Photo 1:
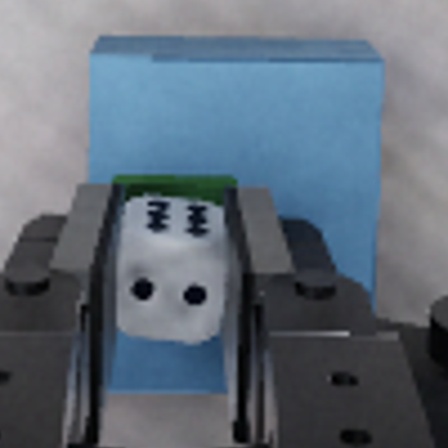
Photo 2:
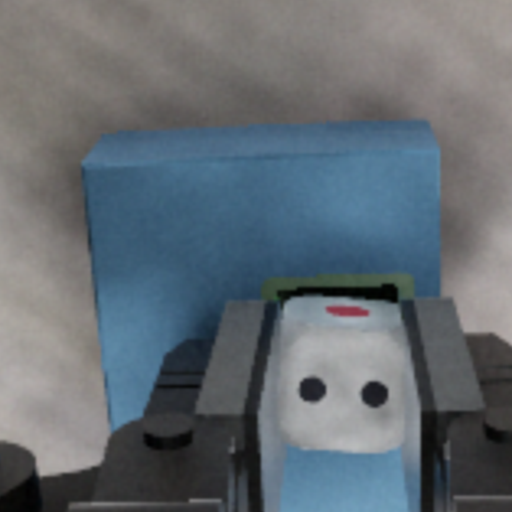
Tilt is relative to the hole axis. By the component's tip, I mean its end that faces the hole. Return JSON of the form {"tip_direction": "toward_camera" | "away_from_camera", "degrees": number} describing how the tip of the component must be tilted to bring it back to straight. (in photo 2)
{"tip_direction": "toward_camera", "degrees": 6}

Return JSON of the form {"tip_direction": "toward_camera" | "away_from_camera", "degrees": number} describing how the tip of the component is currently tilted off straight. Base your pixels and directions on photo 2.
{"tip_direction": "away_from_camera", "degrees": 6}

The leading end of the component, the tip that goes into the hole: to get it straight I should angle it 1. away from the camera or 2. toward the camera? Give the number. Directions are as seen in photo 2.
2

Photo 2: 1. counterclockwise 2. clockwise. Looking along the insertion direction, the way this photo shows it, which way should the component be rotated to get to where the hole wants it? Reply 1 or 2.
1

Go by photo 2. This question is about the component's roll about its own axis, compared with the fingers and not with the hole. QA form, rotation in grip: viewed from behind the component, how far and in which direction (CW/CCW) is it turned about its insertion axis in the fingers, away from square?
6° CW

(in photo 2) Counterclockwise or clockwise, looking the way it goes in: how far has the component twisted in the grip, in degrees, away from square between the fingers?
clockwise, 6 degrees

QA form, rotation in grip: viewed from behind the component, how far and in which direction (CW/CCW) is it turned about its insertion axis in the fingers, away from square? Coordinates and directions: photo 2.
6° CW
